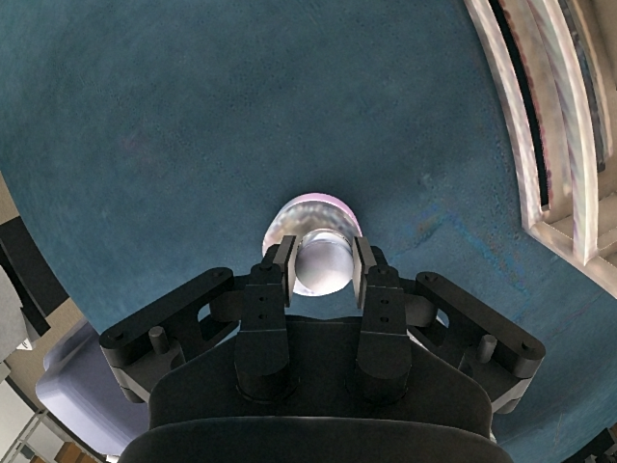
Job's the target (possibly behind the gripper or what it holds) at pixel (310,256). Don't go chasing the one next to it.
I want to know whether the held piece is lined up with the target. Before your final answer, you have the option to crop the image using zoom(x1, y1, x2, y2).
zoom(240, 160, 470, 390)
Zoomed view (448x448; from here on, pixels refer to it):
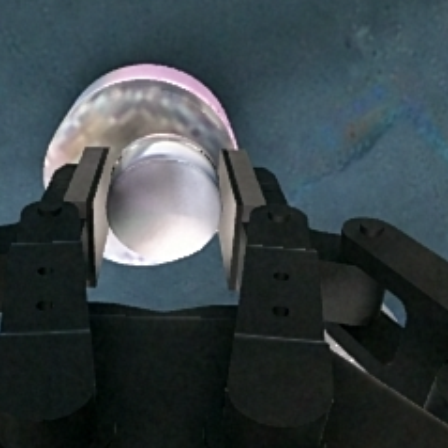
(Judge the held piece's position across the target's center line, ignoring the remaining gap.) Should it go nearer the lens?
No
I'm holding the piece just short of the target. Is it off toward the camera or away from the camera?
It's off toward the camera.
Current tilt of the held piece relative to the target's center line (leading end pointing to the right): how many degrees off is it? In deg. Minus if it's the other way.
0.3
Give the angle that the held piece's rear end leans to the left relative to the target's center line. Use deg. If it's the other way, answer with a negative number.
0.3
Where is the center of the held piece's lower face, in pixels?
(164, 180)
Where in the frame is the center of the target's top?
(136, 187)
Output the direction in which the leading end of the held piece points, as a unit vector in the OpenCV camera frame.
[0.07, -0.35, 0.93]
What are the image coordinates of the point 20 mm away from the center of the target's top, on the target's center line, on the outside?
(132, 220)
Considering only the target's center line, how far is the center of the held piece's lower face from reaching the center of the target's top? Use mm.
7.8 mm
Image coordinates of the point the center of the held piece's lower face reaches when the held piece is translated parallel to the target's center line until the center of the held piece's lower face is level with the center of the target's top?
(165, 169)
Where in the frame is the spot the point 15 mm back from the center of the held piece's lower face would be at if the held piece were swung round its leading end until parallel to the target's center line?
(164, 205)
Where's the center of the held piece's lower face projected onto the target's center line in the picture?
(135, 199)
